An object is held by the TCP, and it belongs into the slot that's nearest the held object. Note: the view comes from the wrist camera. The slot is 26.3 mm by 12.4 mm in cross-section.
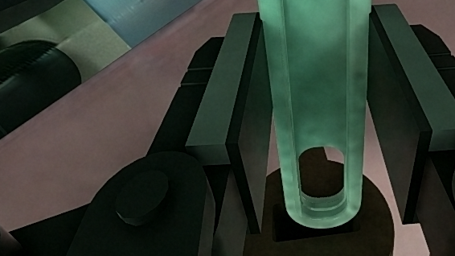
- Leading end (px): [323, 217]
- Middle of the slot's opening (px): [314, 216]
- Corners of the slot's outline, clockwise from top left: [272, 204], [352, 194], [361, 230], [272, 242]
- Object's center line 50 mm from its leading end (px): [317, 73]
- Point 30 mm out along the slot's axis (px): [311, 139]
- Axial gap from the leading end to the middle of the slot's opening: 2 mm
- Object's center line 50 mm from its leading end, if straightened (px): [318, 71]
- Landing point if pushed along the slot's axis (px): [323, 223]
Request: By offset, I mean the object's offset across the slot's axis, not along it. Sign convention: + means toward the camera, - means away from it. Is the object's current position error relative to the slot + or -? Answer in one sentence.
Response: The error is +.
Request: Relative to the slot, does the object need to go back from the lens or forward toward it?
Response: Back from the lens, 2 mm.
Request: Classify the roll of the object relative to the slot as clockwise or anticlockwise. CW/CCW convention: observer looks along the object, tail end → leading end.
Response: Clockwise
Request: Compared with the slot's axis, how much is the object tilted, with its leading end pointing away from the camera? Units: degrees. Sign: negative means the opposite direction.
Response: 1
